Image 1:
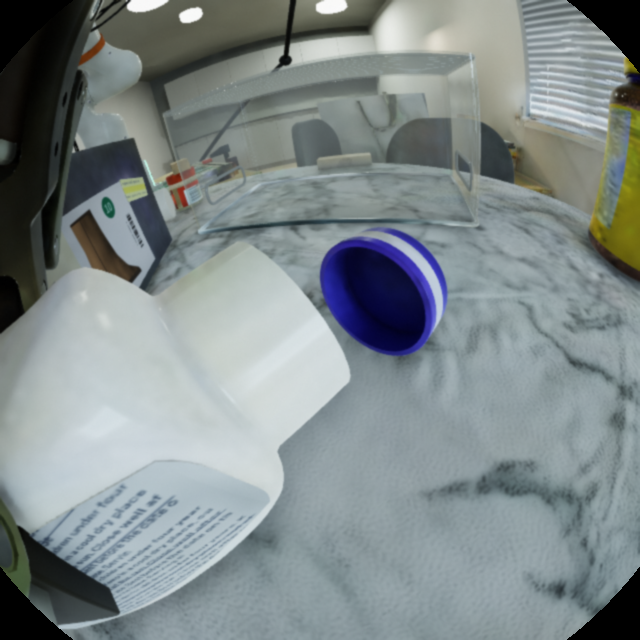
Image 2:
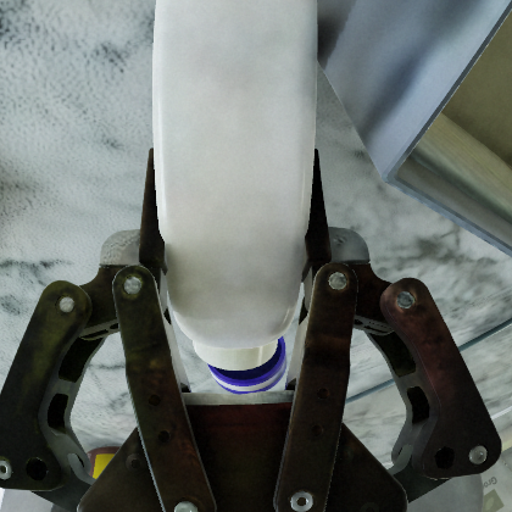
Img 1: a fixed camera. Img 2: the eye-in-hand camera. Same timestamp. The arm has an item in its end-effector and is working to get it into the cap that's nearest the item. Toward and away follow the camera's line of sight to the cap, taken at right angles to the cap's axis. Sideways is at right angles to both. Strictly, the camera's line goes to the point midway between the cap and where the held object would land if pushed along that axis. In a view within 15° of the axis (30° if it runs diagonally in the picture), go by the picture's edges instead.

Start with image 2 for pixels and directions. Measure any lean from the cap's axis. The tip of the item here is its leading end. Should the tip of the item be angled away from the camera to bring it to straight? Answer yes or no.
yes

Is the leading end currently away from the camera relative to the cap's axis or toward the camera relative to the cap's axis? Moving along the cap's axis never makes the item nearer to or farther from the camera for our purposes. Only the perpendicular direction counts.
Toward

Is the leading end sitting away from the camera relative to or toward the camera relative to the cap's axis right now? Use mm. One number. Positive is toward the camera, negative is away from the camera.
+16
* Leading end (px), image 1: [286, 316]
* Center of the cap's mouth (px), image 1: [371, 302]
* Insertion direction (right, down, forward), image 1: [0.65, -0.54, 0.54]
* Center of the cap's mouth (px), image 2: [244, 349]
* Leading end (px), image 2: [234, 340]
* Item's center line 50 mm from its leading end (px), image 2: [234, 236]
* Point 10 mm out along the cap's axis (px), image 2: [241, 337]
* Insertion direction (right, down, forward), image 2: [0.11, 0.80, 0.59]
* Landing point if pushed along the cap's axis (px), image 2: [246, 377]
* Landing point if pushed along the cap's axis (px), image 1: [370, 253]

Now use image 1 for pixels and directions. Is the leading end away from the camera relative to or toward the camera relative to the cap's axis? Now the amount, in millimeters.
Toward, 12 mm

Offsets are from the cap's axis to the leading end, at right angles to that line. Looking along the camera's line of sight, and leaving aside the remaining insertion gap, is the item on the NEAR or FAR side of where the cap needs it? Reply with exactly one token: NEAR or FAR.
NEAR
